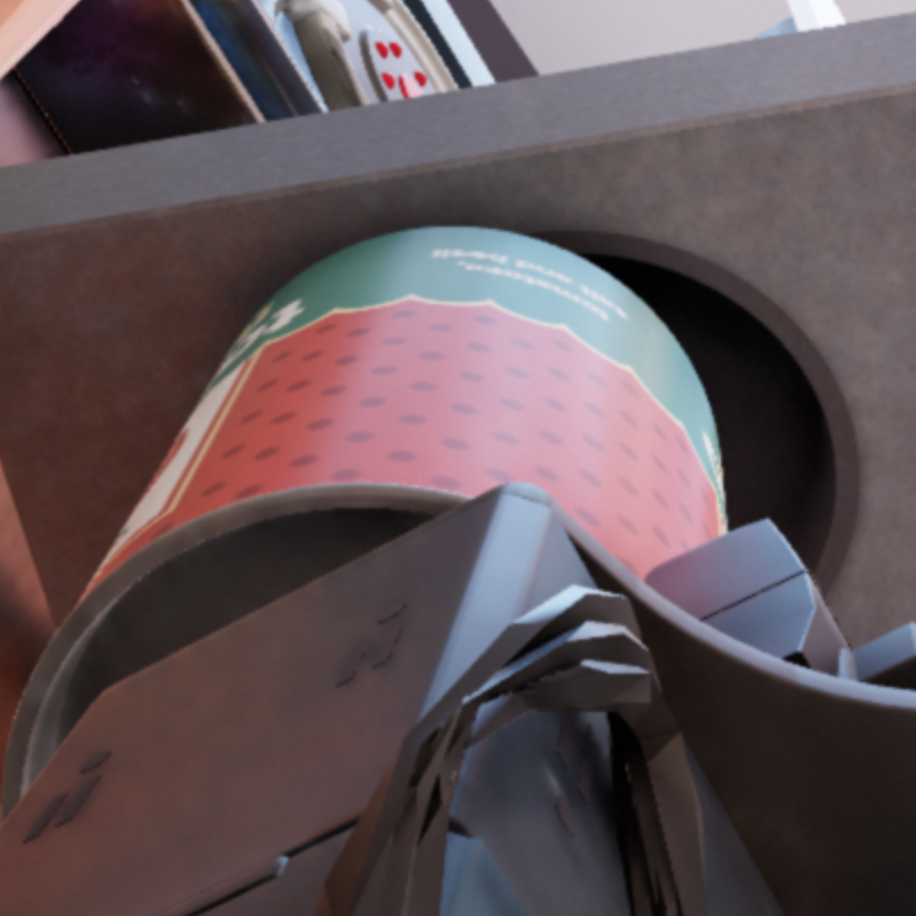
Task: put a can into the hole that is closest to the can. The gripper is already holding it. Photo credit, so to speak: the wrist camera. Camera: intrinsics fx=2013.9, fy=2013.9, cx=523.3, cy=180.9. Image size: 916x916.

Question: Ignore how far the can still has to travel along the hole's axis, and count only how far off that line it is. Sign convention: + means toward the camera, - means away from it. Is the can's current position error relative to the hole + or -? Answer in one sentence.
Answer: The error is +.
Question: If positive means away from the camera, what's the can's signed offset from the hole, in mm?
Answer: -5.8 mm
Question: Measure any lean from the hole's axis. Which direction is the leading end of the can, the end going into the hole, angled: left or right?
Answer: right
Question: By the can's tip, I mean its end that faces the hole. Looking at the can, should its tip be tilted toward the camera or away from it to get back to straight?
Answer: toward
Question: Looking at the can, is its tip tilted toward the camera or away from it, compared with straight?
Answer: away
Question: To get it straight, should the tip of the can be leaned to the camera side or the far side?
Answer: Lean it 8° to the camera side.
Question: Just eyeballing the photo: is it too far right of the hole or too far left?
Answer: It's too far left.
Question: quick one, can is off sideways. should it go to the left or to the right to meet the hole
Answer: to the right
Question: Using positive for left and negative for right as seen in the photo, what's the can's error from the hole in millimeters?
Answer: +14.3 mm
